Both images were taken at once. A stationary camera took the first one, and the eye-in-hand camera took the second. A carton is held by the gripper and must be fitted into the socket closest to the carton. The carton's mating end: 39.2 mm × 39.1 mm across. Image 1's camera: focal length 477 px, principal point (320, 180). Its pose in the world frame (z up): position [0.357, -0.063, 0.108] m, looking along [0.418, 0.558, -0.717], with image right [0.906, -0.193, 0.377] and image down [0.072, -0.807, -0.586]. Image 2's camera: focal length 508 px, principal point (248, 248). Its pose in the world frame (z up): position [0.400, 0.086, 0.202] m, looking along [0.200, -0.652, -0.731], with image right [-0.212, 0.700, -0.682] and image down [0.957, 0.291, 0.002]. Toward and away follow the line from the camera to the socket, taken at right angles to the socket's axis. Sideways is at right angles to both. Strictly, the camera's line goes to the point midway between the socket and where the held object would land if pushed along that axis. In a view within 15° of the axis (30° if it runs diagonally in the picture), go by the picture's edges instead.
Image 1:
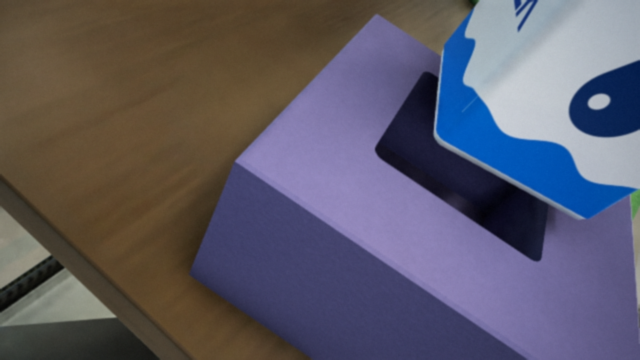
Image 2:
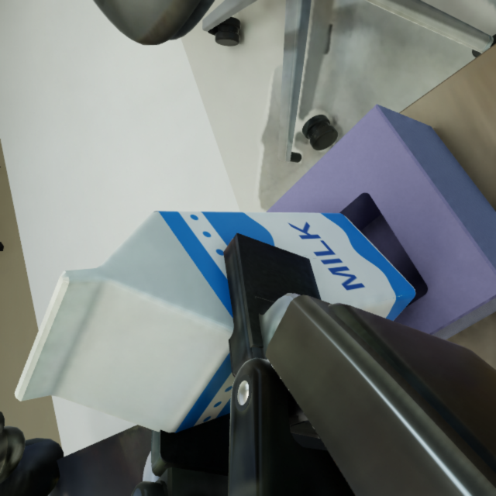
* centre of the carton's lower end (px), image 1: (501, 130)
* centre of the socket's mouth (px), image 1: (474, 153)
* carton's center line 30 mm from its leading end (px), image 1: (611, 30)
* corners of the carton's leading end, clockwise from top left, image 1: (438, 48), (555, 118), (575, 226), (428, 145)
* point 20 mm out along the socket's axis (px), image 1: (534, 92)
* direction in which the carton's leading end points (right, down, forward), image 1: [-0.43, 0.56, 0.71]
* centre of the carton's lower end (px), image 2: (348, 289)
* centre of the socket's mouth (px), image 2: (353, 271)
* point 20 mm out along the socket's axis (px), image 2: (320, 273)
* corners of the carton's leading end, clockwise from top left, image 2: (344, 212), (421, 291), (353, 367), (290, 288)
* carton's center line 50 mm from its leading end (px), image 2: (244, 307)
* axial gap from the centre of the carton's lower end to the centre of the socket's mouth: 5.5 mm
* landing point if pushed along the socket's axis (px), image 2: (357, 288)
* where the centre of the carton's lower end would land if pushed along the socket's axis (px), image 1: (486, 145)
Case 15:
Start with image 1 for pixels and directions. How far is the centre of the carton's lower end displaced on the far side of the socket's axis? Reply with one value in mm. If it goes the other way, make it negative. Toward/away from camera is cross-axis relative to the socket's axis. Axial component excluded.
6.2
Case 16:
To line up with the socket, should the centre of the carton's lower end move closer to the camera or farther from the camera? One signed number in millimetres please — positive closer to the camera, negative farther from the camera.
6.2
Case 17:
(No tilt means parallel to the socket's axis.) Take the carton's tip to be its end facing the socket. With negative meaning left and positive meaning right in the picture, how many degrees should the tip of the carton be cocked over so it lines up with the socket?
3°
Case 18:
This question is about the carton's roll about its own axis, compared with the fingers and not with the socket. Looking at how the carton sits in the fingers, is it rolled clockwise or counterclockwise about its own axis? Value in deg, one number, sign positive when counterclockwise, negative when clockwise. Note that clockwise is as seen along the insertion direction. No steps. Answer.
4
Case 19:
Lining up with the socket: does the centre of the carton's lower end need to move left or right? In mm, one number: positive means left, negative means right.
0.5
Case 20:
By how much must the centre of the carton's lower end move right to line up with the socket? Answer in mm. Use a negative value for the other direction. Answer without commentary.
-0.5
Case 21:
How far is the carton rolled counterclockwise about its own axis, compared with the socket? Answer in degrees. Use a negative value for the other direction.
13
